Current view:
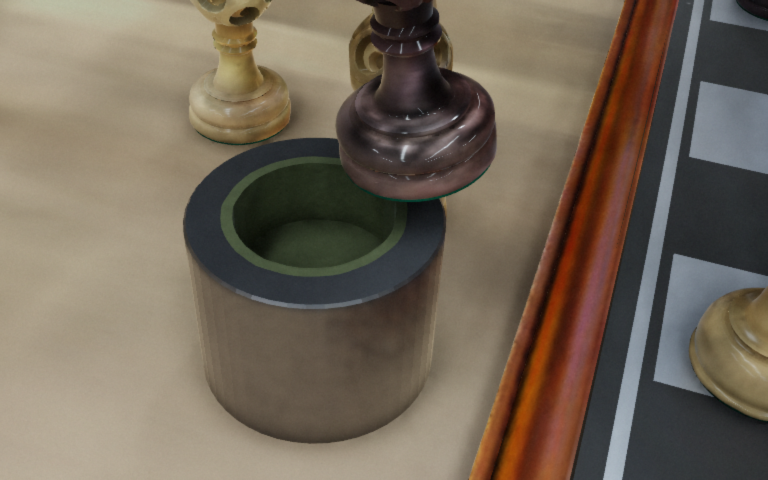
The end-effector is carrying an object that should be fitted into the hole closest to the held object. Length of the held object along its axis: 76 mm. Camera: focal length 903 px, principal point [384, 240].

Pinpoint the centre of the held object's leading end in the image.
[419, 152]

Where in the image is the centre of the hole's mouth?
[315, 212]

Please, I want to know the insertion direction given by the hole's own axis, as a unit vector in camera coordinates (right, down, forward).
[-0.04, 0.75, 0.67]

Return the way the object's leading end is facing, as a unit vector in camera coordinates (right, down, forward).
[0.11, 0.72, 0.68]

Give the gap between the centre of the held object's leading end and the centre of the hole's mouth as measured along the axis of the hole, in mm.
11.1

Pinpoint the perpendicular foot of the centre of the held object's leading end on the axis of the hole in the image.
[315, 167]

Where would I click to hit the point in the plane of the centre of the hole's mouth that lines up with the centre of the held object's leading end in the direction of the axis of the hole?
[416, 196]

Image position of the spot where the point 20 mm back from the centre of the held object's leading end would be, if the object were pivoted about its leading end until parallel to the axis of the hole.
[426, 62]

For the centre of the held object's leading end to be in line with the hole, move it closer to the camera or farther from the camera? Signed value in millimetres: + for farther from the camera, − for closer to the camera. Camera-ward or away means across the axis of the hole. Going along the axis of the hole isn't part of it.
-6.0

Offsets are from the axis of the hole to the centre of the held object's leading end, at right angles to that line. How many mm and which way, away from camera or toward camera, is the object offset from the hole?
6.0 mm away from the camera.

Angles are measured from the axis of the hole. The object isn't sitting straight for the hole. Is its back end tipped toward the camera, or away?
Toward
